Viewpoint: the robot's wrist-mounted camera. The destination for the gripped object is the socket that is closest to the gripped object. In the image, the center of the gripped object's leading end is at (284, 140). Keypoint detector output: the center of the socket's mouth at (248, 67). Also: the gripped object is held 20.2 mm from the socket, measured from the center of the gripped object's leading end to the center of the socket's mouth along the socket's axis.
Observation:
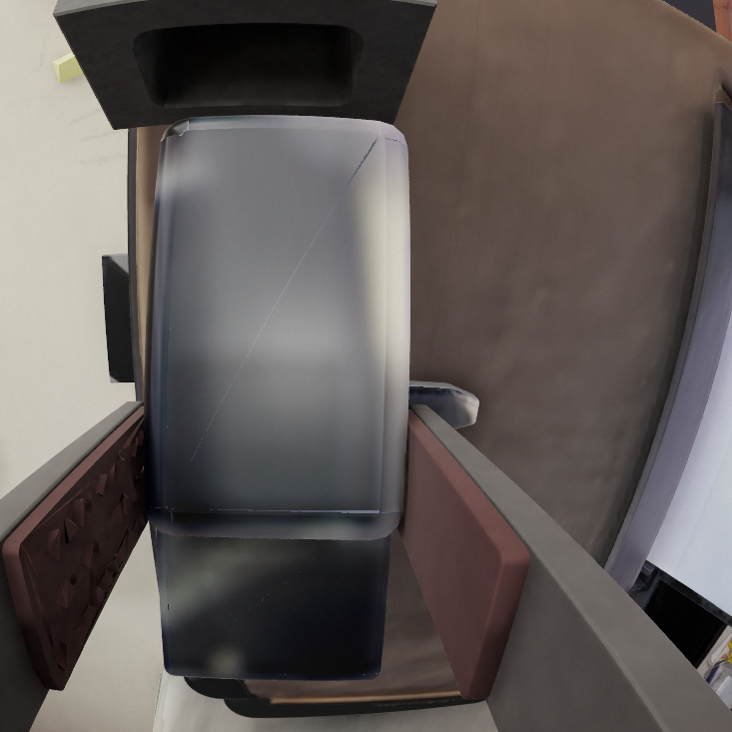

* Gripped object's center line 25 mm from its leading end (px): (280, 254)
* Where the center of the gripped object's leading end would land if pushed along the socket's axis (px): (287, 70)
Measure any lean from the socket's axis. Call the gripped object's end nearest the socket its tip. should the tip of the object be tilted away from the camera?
yes
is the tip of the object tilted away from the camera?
no
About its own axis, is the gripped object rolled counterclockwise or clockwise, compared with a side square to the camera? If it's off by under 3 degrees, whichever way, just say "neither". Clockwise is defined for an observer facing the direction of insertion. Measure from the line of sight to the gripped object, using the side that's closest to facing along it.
neither
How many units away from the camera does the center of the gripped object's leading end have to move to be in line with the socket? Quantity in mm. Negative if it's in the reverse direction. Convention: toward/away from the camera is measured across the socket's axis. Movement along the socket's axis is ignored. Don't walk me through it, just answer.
0
